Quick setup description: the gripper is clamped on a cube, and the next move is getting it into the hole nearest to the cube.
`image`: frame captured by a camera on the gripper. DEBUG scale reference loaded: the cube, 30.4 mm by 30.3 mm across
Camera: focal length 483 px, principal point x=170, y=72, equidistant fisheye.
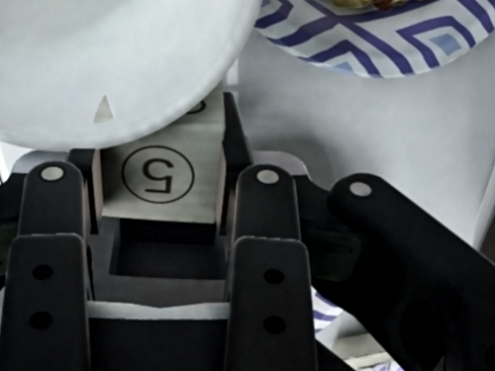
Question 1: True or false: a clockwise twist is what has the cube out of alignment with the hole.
True
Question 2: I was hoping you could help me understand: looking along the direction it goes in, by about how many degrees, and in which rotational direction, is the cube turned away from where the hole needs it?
3° clockwise
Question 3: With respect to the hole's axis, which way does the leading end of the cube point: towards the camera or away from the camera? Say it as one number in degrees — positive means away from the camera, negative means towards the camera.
1
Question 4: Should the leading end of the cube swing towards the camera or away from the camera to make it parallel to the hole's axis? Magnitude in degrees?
1 degree towards
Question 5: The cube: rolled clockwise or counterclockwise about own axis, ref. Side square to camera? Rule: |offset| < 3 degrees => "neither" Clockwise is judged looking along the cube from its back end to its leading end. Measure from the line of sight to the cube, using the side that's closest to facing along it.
clockwise
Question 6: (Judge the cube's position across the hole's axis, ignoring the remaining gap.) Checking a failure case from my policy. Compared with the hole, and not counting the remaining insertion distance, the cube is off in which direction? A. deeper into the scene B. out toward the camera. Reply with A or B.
A
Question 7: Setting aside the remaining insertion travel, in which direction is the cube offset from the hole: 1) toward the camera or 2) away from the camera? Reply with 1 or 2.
2
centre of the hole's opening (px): x=169, y=237
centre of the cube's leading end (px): x=161, y=185
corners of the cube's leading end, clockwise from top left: x=117, y=152, x=214, y=158, x=215, y=224, x=99, y=216
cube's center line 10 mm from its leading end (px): x=162, y=157
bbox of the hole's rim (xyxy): [108, 200, 227, 280]
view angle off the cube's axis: 51 degrees
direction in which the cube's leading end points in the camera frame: [-0.03, 0.90, 0.43]
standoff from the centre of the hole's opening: 14 mm
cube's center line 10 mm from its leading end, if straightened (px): x=163, y=157
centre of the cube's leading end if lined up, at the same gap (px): x=171, y=202
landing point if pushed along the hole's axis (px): x=159, y=220
